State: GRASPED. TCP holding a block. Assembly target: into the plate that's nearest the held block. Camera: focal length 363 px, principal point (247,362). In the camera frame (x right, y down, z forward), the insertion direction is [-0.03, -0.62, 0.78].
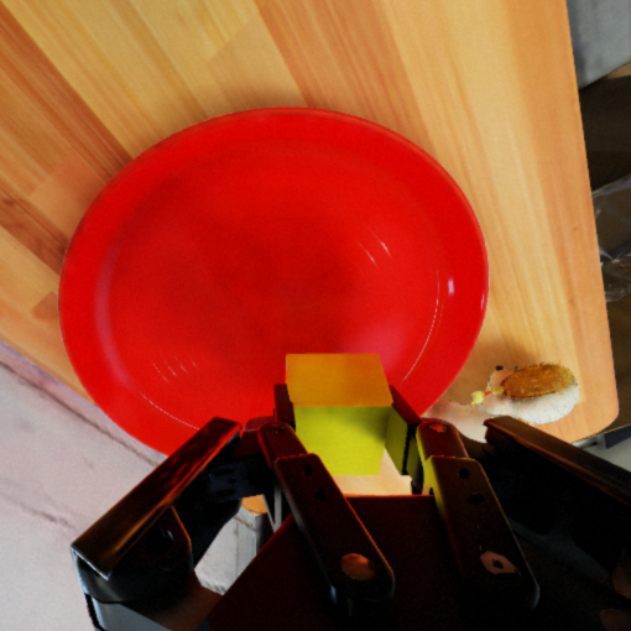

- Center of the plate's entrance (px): (273,354)
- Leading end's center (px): (328,389)
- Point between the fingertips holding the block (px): (331,402)
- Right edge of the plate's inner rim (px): (482,307)
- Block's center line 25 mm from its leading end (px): (338,425)
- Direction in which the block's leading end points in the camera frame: [0.02, -0.51, 0.86]
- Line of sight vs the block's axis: 37°
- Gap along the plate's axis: 6.8 mm
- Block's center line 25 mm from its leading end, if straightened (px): (340,431)
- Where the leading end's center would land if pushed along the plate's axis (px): (325,380)
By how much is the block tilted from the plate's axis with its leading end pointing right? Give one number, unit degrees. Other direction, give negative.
1
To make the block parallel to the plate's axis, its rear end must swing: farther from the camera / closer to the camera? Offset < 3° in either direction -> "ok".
Farther
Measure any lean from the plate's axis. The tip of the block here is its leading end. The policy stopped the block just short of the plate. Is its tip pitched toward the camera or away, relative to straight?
Its tip is pitched away from the camera.
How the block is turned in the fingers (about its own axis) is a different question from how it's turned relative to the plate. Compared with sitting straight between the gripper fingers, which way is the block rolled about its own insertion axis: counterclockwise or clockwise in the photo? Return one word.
clockwise
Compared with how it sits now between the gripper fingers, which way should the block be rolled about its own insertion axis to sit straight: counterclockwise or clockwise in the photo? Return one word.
counterclockwise
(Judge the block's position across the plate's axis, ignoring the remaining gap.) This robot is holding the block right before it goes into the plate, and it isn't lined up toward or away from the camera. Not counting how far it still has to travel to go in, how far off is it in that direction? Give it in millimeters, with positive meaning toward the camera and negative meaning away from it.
-22.0 mm
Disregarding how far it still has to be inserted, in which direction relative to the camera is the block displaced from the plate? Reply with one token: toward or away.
away
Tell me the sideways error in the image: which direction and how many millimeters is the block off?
Right, 20.7 mm
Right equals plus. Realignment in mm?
-20.7 mm
